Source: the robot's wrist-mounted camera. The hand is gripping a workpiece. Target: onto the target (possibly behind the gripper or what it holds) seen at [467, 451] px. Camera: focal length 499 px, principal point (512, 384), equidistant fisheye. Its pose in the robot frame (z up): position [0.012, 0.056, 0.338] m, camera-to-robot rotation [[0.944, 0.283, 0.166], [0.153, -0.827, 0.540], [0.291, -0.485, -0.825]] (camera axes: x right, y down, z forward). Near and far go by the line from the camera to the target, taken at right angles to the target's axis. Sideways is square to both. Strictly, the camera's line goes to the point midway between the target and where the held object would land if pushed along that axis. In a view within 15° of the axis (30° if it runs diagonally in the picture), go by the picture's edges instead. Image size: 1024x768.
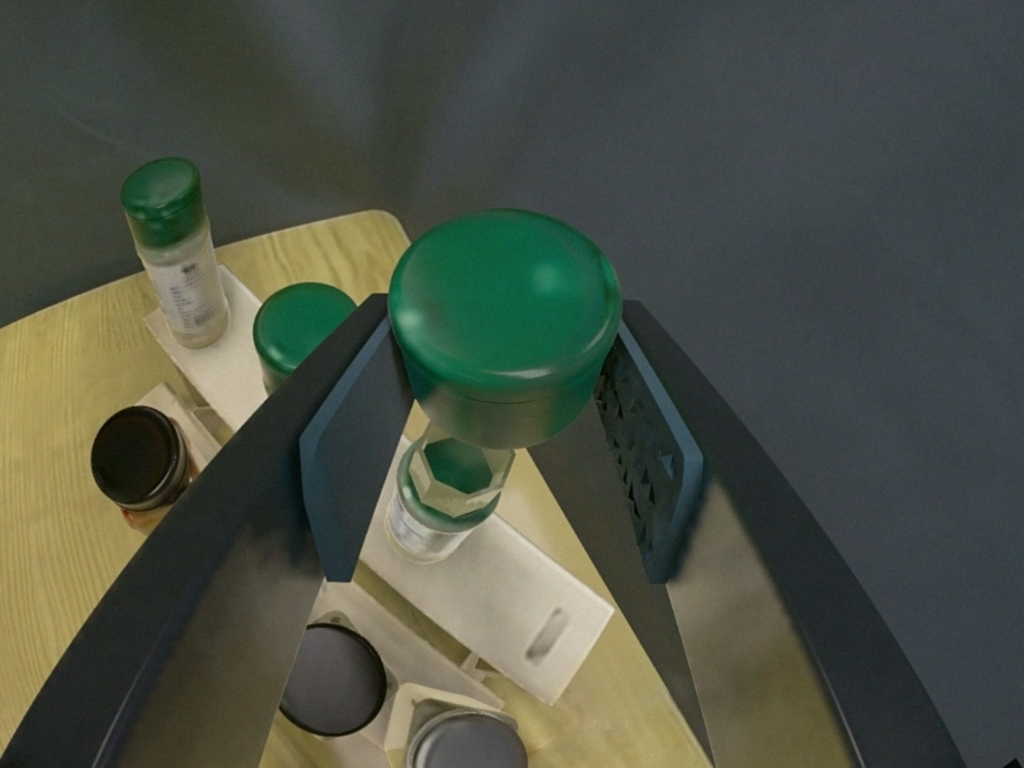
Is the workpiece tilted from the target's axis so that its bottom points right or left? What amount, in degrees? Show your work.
Bottom at (502, 363)
20 mm back along its center line: (505, 293)
If it were straight, that would be at (539, 295)
The difference has a component of 30.2 px left
At about 6.6 px/mm, that's 30.2 / 6.6 = 4.6 mm
Its upper end leans asin(4.6 / 20) = 13° that way, so its bottom points right
Final answer: right, 13°

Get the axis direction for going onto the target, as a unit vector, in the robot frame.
[0.00, 0.00, -1.00]

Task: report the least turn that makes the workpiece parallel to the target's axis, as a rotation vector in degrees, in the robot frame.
[-3, 15, 0]

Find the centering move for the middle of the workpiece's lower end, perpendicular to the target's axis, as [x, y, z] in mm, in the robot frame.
[4.2, 5.9, 0.0]

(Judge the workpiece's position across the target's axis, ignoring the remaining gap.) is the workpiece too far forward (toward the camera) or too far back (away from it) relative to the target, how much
too far forward, 6.8 mm

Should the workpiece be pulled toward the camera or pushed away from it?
pushed

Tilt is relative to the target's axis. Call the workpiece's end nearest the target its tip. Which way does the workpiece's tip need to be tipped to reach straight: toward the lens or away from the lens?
Toward the lens, by 7°.

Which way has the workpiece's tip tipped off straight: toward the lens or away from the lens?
Away from the lens, by 7°.

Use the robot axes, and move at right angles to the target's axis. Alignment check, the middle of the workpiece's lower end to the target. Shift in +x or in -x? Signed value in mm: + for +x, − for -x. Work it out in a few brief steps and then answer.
Move right ≈ 2.5 mm, along [0.97, -0.26, 0.00]
Move away from the camera ≈ 6.8 mm, along [0.26, 0.97, 0.00]
x: 2.5 × 0.97 + 6.8 × 0.26 = 4.2 mm
Final answer: 4.2

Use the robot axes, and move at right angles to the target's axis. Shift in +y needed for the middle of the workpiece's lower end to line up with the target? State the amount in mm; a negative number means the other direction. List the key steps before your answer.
Move right ≈ 2.5 mm, along [0.97, -0.26, 0.00]
Move away from the camera ≈ 6.8 mm, along [0.26, 0.97, 0.00]
y: 2.5 × -0.26 + 6.8 × 0.97 = 5.9 mm
Final answer: 5.9

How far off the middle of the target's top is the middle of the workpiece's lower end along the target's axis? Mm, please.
54.6 mm

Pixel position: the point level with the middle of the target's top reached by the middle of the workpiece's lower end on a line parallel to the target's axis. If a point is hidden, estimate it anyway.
(448, 465)
